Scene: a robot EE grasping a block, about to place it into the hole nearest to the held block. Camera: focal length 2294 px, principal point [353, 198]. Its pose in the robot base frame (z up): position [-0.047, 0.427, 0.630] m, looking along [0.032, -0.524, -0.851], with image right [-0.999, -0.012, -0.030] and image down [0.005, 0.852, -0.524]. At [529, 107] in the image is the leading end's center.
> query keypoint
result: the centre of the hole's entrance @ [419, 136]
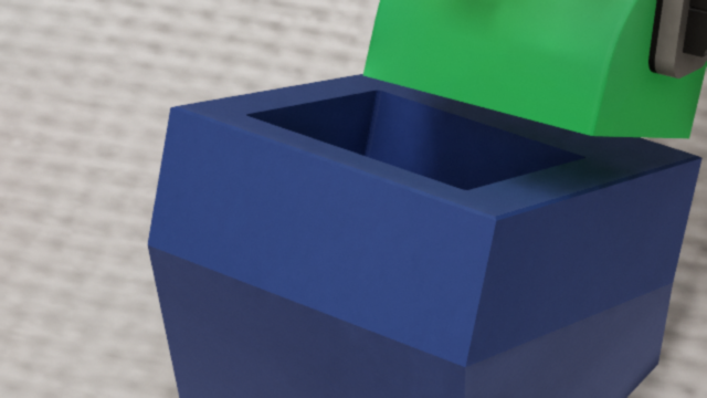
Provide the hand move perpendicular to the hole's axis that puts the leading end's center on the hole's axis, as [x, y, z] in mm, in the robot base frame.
[24.3, -10.4, -3.1]

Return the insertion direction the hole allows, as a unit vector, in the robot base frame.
[0.20, 0.67, -0.72]

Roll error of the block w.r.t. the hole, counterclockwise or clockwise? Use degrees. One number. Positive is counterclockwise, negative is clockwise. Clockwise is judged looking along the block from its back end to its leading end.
0.6

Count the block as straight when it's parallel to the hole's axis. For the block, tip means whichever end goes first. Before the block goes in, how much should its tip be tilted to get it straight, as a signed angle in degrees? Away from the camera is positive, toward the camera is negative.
+7.9°

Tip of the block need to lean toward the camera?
No

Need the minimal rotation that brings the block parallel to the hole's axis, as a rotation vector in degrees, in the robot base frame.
[-8, 2, 0]

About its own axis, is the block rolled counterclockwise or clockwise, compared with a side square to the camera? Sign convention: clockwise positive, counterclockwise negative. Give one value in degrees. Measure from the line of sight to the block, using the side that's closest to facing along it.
24.7

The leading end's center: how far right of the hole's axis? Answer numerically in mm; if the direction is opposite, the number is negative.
25.4

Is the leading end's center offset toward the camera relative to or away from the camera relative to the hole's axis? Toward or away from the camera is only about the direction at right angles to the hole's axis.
toward

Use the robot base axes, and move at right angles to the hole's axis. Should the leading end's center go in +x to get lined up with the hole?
yes

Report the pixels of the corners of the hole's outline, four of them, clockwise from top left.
[244, 114], [378, 89], [587, 157], [466, 190]

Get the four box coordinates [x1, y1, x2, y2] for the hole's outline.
[244, 89, 587, 190]

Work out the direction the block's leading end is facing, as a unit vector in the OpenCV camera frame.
[-0.21, 0.97, 0.13]

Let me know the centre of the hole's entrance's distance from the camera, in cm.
57.6 cm

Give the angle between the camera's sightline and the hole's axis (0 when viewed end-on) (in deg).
76.3 degrees

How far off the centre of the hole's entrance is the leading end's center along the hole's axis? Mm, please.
14.7 mm

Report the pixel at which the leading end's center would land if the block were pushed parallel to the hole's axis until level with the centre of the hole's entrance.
[517, 164]

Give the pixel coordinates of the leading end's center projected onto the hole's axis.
[430, 80]

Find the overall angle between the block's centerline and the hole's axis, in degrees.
8.0 degrees
